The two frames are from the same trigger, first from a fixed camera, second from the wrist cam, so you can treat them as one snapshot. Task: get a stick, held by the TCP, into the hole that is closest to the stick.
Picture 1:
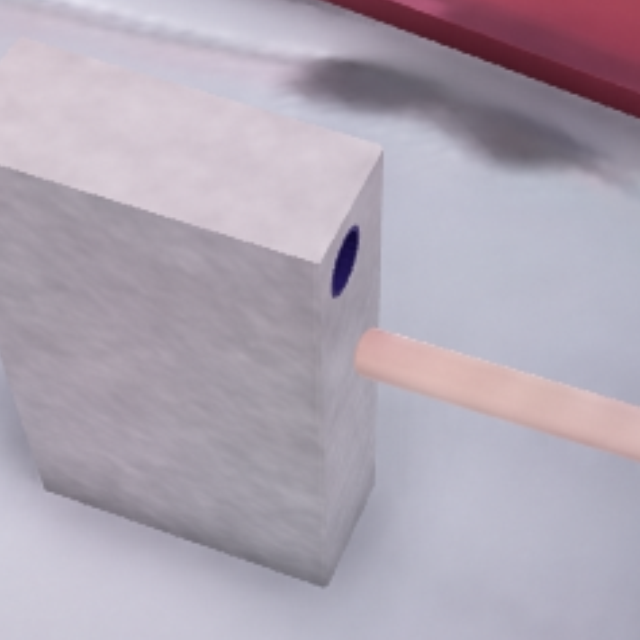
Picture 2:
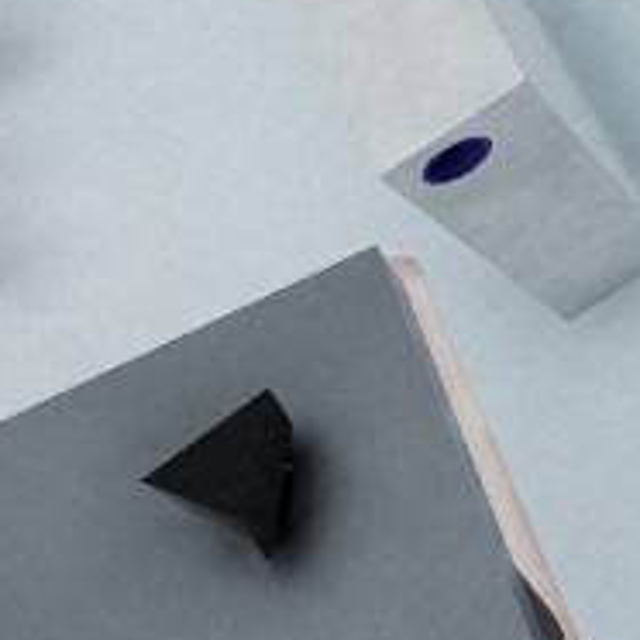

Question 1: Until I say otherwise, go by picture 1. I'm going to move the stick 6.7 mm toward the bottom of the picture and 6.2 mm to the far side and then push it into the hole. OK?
No. That move goes the wrong way. Swing the stick's back end 8 deg to the far side, pivoting on its leading end. Shift the stick 6.7 mm toward the top of the picture and 6.2 mm to the far side. Then slide it straight in.

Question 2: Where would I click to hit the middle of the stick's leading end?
(362, 350)

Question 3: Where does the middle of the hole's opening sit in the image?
(345, 261)

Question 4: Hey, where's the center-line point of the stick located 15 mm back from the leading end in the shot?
(533, 402)

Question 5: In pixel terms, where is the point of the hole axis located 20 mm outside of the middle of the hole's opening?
(566, 329)

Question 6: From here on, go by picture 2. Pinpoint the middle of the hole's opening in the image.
(457, 160)

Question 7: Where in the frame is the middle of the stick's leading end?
(393, 267)

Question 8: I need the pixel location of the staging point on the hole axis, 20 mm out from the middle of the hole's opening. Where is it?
(570, 360)

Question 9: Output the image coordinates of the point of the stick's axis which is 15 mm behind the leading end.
(458, 419)

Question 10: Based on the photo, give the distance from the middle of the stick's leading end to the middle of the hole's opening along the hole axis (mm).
5.1

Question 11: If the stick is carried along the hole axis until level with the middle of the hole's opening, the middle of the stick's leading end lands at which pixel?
(365, 216)

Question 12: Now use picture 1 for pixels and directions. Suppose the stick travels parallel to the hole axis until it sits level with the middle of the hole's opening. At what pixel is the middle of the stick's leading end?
(303, 332)

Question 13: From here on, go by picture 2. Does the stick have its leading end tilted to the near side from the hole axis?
No
